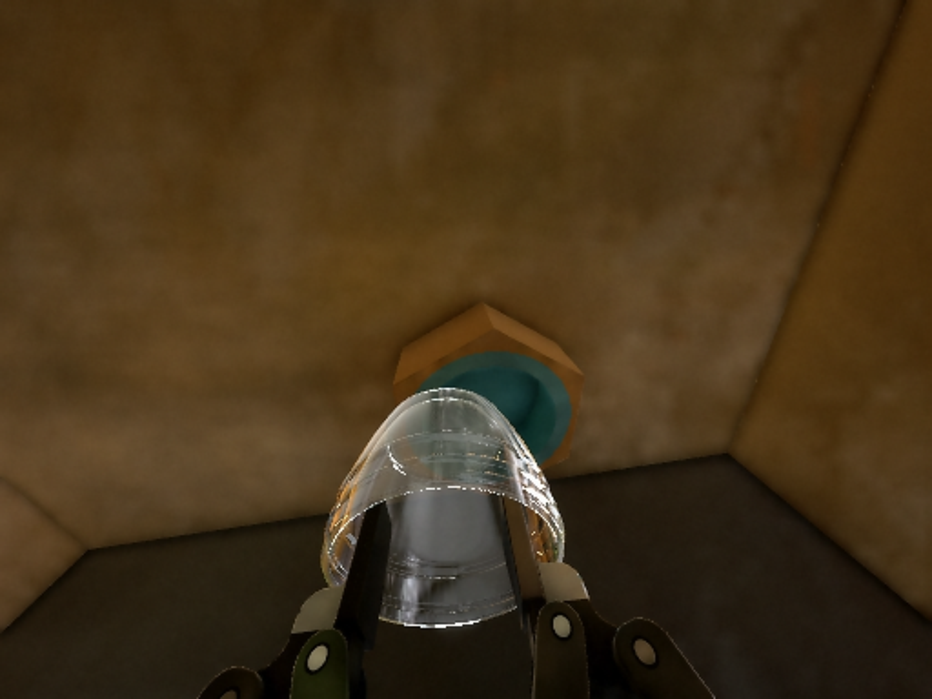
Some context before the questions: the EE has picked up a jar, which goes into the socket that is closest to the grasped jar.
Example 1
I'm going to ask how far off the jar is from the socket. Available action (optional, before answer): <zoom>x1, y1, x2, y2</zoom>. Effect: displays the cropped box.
<zoom>180, 210, 630, 660</zoom>
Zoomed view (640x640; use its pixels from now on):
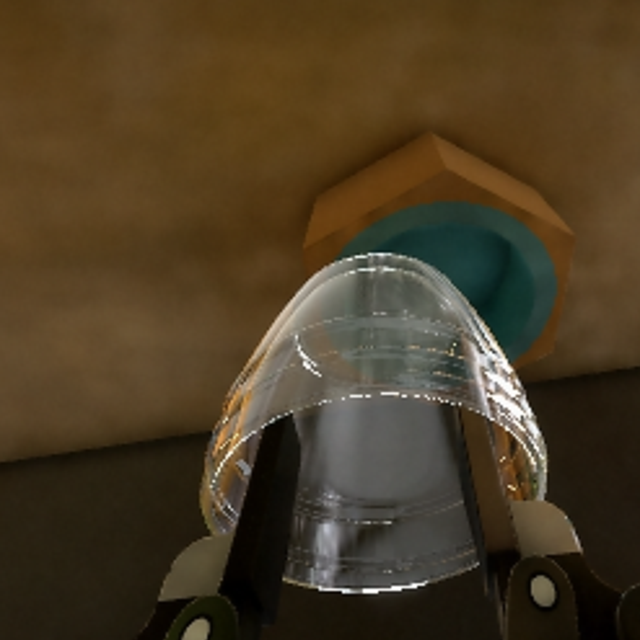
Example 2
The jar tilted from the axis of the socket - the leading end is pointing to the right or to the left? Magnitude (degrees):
right, 2°
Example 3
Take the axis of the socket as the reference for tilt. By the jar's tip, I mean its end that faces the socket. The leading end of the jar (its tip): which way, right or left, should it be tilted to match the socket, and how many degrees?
Left, 2°
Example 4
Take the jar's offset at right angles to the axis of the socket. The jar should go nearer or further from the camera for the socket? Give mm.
Further, 7.9 mm.
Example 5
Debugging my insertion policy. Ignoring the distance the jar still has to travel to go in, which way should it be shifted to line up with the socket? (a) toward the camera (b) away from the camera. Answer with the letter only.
b
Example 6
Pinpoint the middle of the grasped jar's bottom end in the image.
(379, 321)
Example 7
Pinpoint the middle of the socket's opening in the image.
(440, 307)
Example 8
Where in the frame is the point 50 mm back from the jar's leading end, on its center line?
(377, 448)
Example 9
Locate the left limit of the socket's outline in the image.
(344, 320)
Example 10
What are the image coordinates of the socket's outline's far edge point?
(447, 374)
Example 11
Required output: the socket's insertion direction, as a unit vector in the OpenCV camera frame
[-0.08, -0.43, 0.90]
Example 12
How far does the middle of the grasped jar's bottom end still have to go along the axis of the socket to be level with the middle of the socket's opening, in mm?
12.2 mm
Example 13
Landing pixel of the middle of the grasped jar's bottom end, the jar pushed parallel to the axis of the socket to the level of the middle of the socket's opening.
(379, 300)
